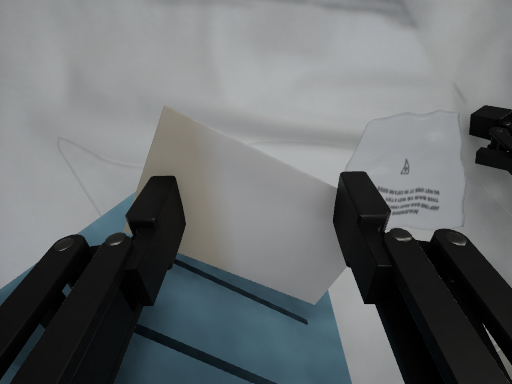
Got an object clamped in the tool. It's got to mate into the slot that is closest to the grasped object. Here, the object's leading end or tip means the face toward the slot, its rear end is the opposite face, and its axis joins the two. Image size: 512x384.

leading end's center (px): [225, 270]
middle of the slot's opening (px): [224, 283]
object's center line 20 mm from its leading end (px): [249, 228]
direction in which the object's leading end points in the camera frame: [-0.44, 0.80, 0.41]
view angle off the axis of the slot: 50 degrees
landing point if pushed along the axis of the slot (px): [213, 290]
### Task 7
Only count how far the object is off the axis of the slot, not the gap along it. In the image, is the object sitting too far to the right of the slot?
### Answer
No
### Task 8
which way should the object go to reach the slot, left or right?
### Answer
right
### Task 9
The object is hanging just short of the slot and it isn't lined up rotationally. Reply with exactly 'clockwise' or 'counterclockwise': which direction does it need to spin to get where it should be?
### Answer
clockwise
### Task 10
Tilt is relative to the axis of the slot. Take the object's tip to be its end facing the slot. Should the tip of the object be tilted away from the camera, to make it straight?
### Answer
No
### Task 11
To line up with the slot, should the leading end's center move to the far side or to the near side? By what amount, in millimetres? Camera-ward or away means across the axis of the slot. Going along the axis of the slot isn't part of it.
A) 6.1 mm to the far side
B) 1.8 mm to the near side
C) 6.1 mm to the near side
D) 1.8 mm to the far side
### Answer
A
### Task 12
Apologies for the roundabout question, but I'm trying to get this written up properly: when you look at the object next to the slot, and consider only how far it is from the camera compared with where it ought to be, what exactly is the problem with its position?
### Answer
It's too close to the camera
